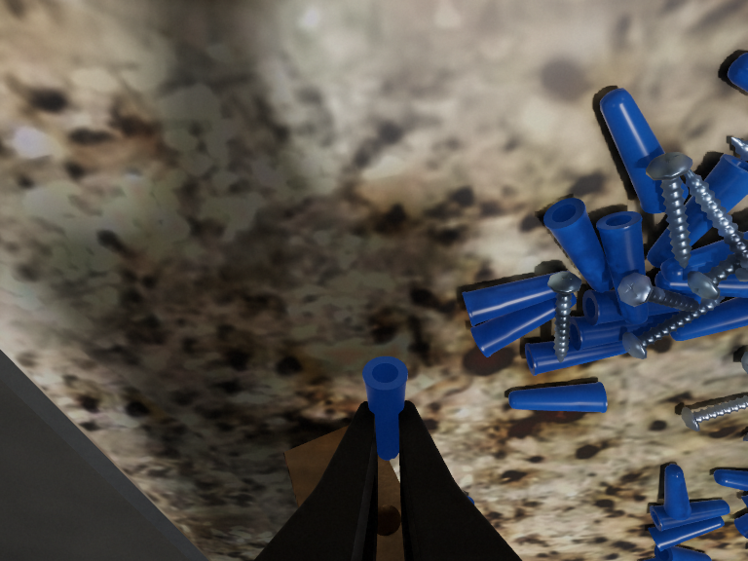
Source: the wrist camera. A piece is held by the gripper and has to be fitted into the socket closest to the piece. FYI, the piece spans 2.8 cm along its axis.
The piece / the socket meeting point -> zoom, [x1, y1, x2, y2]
[300, 351, 510, 561]
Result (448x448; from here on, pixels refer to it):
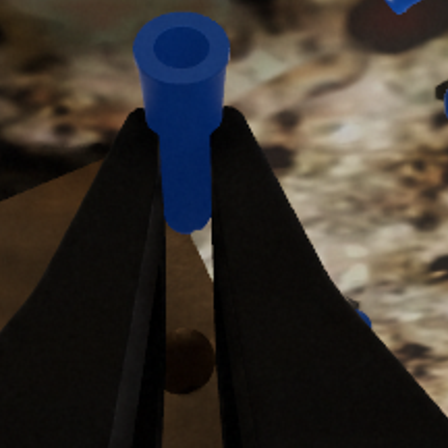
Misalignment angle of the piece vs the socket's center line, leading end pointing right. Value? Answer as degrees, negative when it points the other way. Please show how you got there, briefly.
Leading end at [187, 218]
20 mm back along its center line: [183, 101]
If it were straight, that would be at [166, 106]
The difference has a component of 18.1 px right
At about 9.94 px/mm, that's 18.1 / 9.94 = 1.8 mm
Its back end leans asin(1.8 / 20) = 5° that way, so its leading end points left
Answer: -5
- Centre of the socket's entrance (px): [182, 360]
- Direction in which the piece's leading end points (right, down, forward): [0.04, 0.80, 0.59]
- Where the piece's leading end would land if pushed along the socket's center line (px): [214, 357]
